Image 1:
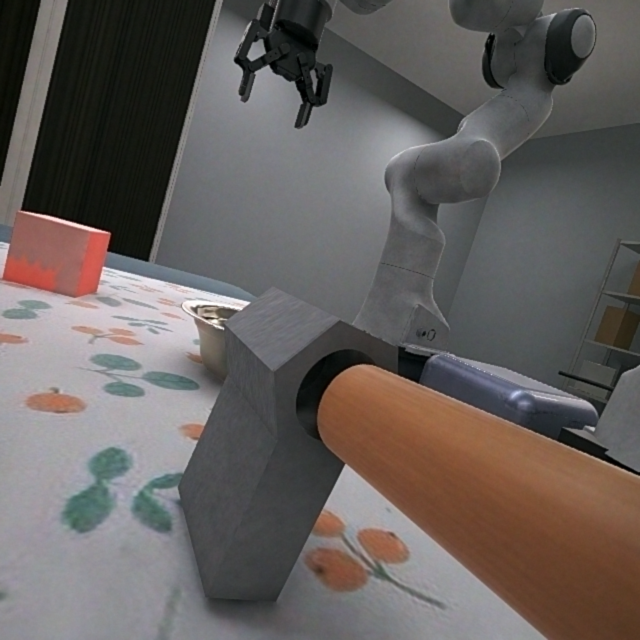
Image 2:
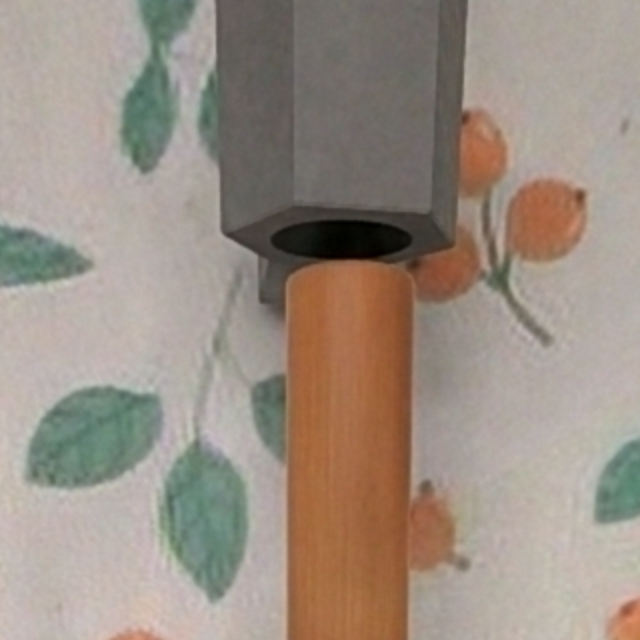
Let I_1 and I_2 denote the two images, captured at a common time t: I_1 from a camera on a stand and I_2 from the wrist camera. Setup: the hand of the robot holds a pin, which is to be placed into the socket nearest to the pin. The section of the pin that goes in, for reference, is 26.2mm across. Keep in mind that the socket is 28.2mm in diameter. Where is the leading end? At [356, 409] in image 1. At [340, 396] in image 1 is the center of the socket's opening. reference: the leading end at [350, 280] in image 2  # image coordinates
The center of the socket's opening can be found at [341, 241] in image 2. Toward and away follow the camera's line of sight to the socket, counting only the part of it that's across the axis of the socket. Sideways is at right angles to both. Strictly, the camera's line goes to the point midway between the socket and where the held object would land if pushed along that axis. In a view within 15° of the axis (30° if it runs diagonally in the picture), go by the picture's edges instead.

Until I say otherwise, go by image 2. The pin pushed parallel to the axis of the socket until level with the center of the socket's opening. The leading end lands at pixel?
[350, 243]

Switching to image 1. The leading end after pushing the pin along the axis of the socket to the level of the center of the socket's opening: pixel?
[345, 400]

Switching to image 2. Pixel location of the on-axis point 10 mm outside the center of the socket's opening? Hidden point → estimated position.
[340, 297]

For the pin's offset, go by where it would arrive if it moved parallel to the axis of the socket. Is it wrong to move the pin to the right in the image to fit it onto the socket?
Yes

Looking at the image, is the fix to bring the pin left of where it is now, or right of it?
The fix is to bring it left.

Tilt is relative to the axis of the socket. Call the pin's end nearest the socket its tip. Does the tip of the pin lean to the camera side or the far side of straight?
It leans to the far side, by 5°.

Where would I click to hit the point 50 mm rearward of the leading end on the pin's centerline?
[347, 535]

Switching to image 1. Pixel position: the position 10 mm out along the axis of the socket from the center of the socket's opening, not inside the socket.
[358, 410]

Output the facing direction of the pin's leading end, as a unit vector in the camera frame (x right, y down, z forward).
[-0.46, -0.15, 0.88]

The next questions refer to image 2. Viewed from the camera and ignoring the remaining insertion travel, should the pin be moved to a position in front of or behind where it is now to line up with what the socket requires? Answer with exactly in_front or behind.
in_front

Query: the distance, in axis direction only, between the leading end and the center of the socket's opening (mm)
6.7 mm

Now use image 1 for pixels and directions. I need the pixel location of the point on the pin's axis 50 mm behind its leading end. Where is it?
[509, 505]

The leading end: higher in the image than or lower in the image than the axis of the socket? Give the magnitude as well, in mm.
Lower, 0.1 mm
